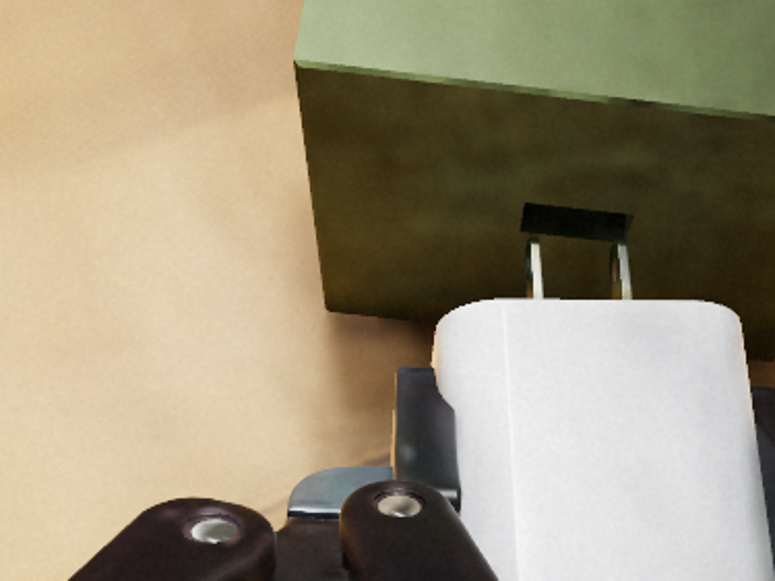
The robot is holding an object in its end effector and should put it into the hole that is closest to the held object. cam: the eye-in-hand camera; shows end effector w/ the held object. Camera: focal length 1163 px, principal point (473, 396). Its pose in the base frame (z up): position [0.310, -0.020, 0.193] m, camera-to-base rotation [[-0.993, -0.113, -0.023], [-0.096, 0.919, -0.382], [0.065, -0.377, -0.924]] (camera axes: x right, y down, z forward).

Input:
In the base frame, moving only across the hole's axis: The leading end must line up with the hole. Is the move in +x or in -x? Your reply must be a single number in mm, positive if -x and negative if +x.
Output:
0
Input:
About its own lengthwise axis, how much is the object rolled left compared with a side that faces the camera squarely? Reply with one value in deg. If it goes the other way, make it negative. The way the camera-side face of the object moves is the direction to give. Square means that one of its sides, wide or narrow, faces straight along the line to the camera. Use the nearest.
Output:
-12
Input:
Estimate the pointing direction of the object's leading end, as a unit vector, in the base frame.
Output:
[0.13, -0.99, -0.01]
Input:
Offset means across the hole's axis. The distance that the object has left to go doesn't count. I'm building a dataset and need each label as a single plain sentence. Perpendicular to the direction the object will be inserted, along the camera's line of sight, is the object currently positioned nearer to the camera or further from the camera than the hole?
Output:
It is positioned nearer to the camera.
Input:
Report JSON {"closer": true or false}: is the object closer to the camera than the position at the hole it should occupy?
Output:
{"closer": true}
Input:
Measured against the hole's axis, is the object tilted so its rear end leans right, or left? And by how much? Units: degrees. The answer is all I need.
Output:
7° right
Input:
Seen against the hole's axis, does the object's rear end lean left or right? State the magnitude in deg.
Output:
7° right
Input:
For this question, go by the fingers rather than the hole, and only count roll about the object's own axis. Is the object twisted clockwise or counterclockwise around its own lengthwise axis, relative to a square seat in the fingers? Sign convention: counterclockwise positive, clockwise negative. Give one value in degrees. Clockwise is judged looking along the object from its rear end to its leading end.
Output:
1
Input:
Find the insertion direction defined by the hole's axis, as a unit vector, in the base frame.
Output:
[0.00, -1.00, 0.00]
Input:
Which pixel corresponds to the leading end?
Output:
(574, 243)
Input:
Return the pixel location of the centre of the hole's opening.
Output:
(575, 223)
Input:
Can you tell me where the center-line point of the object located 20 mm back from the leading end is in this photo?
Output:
(584, 368)
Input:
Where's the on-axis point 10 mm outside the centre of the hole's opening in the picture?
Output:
(571, 281)
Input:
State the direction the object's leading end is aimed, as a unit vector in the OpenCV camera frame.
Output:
[-0.03, -0.92, 0.39]
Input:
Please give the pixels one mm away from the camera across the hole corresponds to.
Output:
3.5
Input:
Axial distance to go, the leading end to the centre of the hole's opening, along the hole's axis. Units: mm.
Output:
5 mm
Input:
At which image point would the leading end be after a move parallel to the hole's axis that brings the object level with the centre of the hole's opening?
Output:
(576, 212)
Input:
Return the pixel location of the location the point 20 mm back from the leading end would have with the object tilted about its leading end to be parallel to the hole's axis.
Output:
(565, 367)
